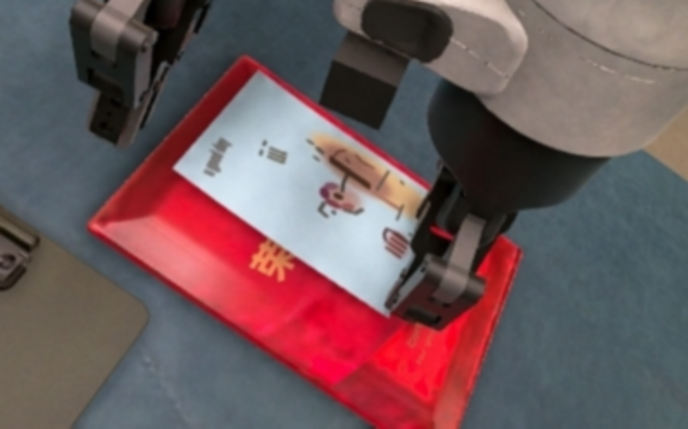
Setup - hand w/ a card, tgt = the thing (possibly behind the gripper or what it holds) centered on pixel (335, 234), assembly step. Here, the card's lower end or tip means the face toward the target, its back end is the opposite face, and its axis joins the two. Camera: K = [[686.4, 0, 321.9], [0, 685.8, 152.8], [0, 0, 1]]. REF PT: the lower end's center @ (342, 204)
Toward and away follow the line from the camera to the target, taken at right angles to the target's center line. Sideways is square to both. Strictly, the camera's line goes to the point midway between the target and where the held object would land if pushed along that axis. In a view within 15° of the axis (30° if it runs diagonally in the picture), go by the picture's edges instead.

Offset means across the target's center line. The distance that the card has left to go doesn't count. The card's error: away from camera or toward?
Away from the camera.
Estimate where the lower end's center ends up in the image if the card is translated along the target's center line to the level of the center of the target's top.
(336, 211)
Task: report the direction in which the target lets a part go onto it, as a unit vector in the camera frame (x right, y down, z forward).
[-0.37, 0.51, 0.78]
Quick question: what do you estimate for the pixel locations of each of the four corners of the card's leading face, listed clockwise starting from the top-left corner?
(303, 105), (443, 201), (387, 319), (225, 208)
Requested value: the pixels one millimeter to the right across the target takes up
1.7
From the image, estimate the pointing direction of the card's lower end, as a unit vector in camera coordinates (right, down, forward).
[-0.35, 0.50, 0.79]
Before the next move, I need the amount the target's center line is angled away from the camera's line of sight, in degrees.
34 degrees
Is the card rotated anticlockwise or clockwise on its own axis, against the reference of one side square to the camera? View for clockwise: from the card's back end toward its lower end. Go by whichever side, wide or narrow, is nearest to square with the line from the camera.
Anticlockwise
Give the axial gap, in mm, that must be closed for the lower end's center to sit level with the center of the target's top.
8.7 mm
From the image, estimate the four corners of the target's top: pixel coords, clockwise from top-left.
(255, 78), (499, 250), (432, 424), (134, 215)
